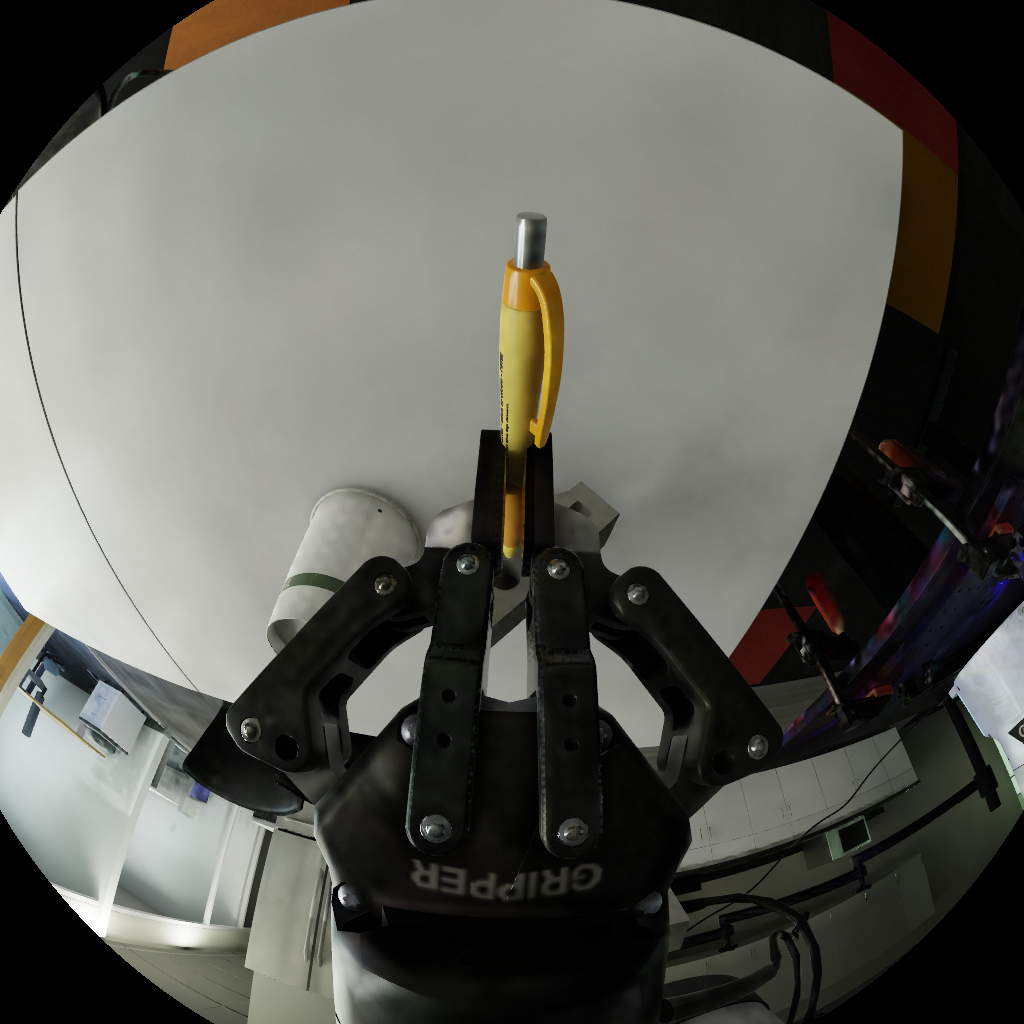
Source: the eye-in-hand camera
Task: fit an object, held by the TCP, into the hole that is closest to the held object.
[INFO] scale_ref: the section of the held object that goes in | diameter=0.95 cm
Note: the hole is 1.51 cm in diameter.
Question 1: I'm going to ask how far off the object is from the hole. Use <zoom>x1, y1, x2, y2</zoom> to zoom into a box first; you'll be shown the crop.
<zoom>460, 510, 580, 630</zoom>
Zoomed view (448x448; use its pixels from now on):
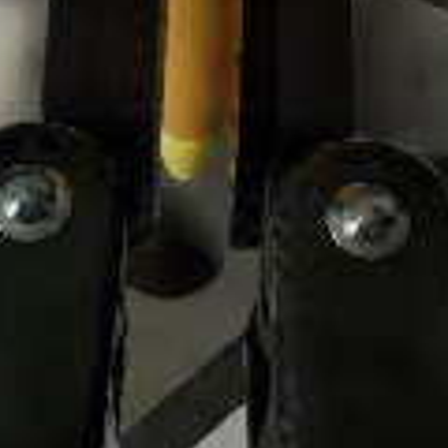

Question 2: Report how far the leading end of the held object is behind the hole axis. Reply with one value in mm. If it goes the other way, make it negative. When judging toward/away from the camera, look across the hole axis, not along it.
4

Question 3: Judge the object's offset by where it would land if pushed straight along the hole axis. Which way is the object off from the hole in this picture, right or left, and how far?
Right, 2 mm

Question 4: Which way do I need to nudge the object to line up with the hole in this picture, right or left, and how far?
Left, 2 mm

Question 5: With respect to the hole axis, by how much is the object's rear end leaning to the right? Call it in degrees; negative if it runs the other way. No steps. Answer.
1

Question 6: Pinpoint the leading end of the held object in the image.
(185, 165)

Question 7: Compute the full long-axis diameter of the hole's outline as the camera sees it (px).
122 px

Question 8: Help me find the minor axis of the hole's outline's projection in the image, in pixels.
111 px

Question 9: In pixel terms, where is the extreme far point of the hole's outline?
(169, 186)

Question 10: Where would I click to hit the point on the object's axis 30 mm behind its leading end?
(194, 36)

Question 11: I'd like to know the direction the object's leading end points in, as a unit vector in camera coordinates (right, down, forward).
[-0.03, 0.52, 0.85]

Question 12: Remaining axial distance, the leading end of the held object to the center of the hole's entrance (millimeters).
13 mm

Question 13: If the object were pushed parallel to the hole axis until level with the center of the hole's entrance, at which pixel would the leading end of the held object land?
(184, 209)

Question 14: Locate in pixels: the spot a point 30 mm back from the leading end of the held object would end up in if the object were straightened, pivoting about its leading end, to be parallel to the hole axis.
(190, 37)
